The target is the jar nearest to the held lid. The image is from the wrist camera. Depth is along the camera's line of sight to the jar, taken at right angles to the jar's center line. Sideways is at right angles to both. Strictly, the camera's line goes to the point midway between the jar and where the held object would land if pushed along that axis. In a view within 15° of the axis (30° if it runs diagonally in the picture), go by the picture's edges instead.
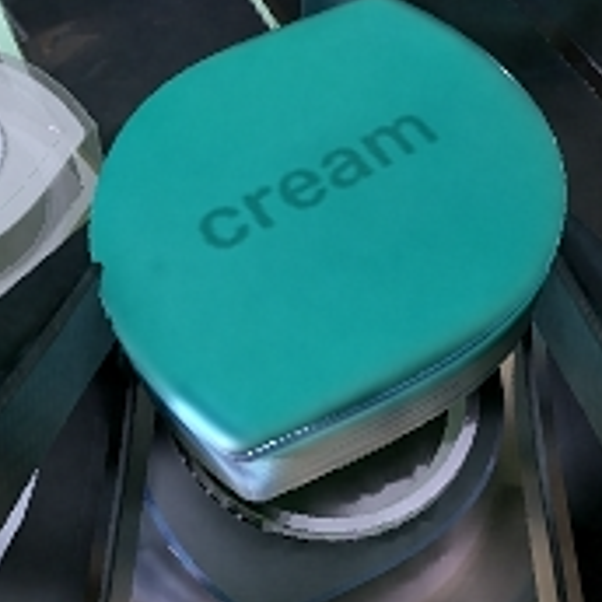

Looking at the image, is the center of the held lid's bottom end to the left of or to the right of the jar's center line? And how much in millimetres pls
6.1 mm left
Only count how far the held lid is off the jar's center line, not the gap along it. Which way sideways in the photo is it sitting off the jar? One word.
left
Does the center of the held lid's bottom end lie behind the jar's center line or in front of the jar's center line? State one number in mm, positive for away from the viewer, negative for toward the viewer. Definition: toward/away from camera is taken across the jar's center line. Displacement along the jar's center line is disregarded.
12.1
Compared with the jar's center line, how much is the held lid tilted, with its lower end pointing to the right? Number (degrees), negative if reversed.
13
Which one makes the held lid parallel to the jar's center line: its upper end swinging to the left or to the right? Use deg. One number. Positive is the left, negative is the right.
-13
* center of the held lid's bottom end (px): (329, 254)
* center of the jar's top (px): (329, 382)
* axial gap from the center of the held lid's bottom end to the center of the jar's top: 6.7 mm
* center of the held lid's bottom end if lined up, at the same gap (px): (338, 366)
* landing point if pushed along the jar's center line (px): (321, 276)
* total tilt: 13 degrees
